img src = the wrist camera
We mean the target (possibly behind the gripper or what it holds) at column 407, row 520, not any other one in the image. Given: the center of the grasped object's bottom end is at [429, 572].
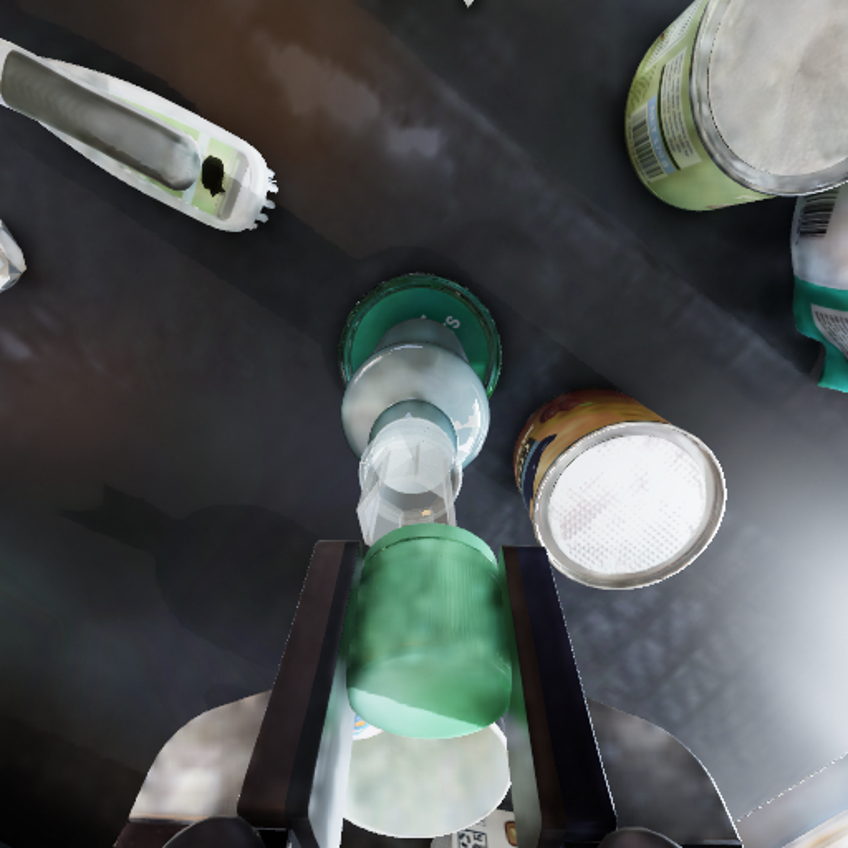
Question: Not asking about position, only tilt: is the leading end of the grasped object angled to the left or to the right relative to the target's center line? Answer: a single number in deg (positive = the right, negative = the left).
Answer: 0
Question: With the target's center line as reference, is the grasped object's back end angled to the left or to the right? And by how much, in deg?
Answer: 0°
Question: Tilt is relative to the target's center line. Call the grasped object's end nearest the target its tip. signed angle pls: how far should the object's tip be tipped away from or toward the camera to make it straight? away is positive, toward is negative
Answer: +12°
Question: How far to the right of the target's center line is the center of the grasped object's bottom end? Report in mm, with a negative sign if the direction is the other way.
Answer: 4.8
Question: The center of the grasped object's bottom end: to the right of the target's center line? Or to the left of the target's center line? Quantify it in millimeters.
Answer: Right, 4.8 mm
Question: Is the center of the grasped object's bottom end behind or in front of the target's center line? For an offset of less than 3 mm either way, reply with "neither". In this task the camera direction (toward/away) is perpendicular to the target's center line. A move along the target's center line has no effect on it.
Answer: Behind
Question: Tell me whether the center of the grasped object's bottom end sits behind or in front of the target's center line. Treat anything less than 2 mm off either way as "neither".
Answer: Behind
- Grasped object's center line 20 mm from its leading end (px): [429, 680]
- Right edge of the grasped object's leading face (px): [497, 574]
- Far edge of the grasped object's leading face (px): [427, 616]
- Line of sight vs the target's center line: 31°
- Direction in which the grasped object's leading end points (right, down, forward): [0.01, -0.52, 0.86]
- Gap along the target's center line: 10.9 mm
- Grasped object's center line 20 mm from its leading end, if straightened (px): [430, 660]
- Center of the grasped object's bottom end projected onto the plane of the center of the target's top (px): [429, 539]
